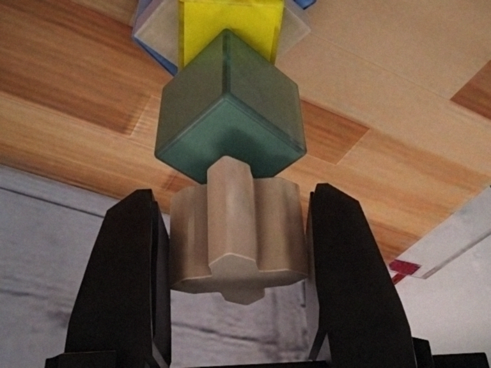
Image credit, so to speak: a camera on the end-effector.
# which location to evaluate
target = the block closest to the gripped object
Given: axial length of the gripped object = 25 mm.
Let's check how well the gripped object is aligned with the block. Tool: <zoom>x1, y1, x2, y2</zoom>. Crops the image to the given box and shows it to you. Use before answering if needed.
<zoom>100, 20, 390, 310</zoom>
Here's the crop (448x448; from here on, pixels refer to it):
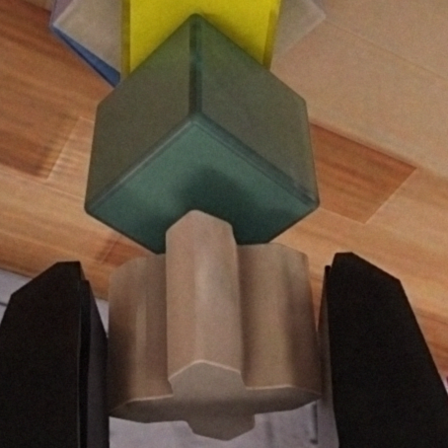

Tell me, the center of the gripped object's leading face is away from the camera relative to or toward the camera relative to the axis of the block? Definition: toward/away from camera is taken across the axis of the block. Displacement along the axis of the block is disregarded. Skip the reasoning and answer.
Away

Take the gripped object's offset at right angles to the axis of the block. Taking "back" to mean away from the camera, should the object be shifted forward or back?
forward

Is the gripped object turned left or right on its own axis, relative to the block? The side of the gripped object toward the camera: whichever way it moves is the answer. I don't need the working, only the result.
Left

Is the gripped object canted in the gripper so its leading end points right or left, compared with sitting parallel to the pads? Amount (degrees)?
Left, 0.1°

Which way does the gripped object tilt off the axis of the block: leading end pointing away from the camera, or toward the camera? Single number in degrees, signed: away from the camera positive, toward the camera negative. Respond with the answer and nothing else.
-10.9

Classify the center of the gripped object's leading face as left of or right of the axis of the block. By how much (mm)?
Right, 0.9 mm

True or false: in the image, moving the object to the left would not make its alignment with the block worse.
True
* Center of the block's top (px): [202, 211]
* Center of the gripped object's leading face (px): [208, 264]
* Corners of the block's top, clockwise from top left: [79, 215], [194, 114], [324, 207], [208, 289]
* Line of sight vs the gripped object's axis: 59.6°
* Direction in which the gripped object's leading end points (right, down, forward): [-0.05, -0.86, 0.52]
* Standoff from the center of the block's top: 7.4 mm
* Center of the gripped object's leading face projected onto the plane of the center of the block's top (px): [207, 232]
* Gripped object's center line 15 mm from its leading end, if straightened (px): [209, 337]
